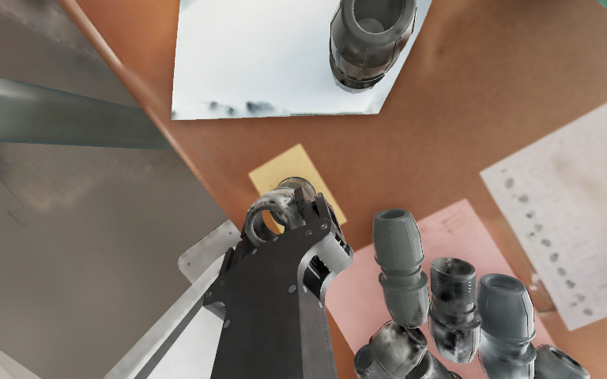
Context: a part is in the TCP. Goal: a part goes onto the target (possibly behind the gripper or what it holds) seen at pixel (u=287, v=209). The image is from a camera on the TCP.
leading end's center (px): x=284, y=213
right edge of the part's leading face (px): x=310, y=214
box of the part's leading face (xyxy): [258, 187, 310, 239]
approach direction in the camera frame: [0.11, -0.20, 0.97]
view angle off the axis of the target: 20 degrees
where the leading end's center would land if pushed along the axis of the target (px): x=285, y=211
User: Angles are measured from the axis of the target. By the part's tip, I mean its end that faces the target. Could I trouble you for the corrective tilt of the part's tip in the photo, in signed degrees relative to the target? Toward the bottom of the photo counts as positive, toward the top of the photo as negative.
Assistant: -6°
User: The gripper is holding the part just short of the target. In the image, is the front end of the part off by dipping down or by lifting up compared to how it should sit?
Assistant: down
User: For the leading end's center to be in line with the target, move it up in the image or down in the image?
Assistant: up
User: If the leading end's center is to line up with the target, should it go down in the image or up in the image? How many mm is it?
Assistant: 1.7 mm up
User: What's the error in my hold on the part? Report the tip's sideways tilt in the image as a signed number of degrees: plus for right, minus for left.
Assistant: 3°
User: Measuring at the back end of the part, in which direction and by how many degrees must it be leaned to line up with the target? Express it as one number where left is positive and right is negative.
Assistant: -3°
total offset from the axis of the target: 2.8 mm
